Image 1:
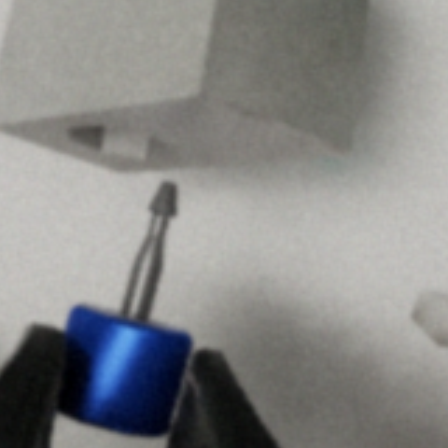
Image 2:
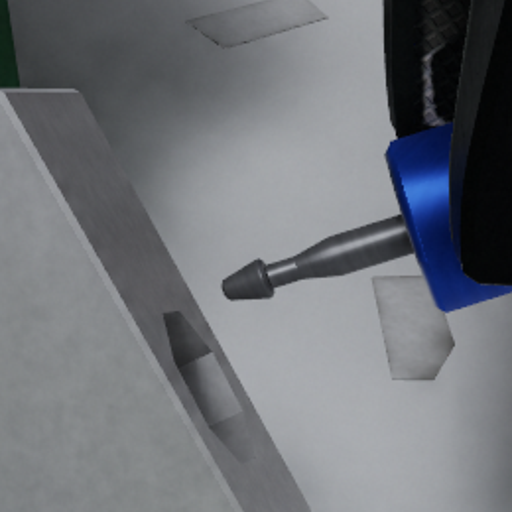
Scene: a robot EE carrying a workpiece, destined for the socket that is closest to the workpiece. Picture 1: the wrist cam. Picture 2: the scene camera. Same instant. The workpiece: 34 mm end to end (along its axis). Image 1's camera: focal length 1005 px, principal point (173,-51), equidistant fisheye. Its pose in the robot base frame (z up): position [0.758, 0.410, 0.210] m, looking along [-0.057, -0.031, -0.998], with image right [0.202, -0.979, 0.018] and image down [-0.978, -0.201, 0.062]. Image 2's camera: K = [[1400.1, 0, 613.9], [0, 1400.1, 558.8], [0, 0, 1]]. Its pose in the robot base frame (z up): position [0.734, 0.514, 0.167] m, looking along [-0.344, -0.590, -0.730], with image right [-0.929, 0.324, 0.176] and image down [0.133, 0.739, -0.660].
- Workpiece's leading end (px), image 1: (170,182)
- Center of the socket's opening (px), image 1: (123,143)
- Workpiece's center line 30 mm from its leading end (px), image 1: (114,389)
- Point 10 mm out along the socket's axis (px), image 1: (110,211)
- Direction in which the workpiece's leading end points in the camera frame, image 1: [0.25, -0.92, 0.30]
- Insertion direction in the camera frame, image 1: [0.17, -0.90, 0.40]
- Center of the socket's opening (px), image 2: (210,387)
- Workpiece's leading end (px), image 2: (224,291)
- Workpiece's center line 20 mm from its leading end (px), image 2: (416,231)
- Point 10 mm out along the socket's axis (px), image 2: (301,344)
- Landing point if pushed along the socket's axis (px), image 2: (178,312)
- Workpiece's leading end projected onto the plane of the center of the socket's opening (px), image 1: (176,147)
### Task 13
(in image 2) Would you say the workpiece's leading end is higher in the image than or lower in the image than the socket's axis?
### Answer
Higher
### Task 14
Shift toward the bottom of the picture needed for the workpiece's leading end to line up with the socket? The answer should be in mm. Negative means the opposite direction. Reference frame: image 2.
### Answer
7.8
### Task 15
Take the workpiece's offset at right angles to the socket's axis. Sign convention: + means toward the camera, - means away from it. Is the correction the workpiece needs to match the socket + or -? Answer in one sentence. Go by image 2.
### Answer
The correction is +.
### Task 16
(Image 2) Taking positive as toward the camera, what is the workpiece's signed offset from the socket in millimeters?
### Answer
-3.0 mm
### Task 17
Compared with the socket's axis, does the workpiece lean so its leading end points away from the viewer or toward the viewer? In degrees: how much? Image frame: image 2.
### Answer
Toward, 1°
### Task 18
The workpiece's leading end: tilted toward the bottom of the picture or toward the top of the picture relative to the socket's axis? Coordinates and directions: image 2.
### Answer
Up
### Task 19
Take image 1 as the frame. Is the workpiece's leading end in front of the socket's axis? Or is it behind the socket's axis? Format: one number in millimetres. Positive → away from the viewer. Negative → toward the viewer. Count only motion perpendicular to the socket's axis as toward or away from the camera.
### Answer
-3.8
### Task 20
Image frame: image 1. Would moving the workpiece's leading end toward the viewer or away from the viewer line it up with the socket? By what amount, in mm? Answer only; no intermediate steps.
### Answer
Away, 3.8 mm
